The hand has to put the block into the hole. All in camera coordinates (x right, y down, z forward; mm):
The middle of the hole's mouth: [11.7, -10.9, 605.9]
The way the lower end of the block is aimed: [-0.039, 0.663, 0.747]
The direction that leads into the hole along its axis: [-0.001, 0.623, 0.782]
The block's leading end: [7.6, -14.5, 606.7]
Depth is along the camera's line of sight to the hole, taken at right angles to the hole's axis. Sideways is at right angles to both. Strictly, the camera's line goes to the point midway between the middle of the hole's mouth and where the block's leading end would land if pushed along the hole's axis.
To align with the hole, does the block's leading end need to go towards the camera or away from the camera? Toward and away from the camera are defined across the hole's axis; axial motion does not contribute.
towards
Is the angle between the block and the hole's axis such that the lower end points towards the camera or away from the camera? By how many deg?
towards, 3°
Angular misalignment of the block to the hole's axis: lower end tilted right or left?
left
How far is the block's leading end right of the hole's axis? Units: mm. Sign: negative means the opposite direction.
-4.2
